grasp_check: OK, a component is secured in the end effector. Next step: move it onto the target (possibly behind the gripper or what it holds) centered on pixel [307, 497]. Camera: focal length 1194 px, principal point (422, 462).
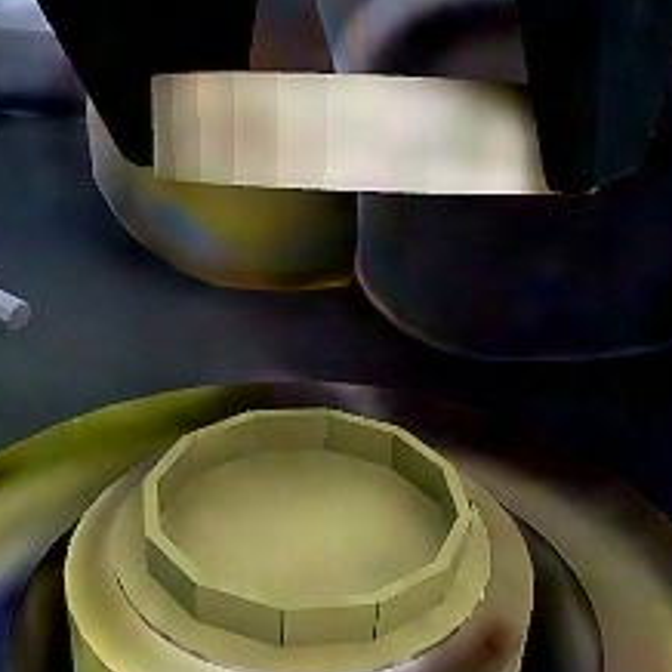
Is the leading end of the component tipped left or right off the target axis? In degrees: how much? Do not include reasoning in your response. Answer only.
Right, 2.7°

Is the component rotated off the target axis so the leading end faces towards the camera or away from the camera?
Towards

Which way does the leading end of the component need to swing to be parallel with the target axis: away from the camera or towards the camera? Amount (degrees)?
Away, 20.7°

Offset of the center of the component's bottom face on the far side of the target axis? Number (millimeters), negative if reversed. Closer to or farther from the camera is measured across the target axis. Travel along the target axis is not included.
5

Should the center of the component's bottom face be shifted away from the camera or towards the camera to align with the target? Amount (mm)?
Towards, 5 mm

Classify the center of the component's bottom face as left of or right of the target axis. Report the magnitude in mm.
Right, 5 mm

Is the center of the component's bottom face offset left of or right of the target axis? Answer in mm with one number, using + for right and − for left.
5

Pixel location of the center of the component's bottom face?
(376, 182)

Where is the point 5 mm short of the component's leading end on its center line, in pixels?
(378, 126)

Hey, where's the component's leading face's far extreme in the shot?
(376, 176)

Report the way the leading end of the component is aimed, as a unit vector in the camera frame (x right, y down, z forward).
[-0.03, 0.97, 0.26]

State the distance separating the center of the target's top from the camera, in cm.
12.5 cm

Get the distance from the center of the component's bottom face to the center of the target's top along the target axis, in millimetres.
33 mm

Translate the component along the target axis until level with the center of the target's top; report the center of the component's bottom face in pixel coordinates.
(354, 470)

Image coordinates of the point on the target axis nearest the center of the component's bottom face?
(322, 201)
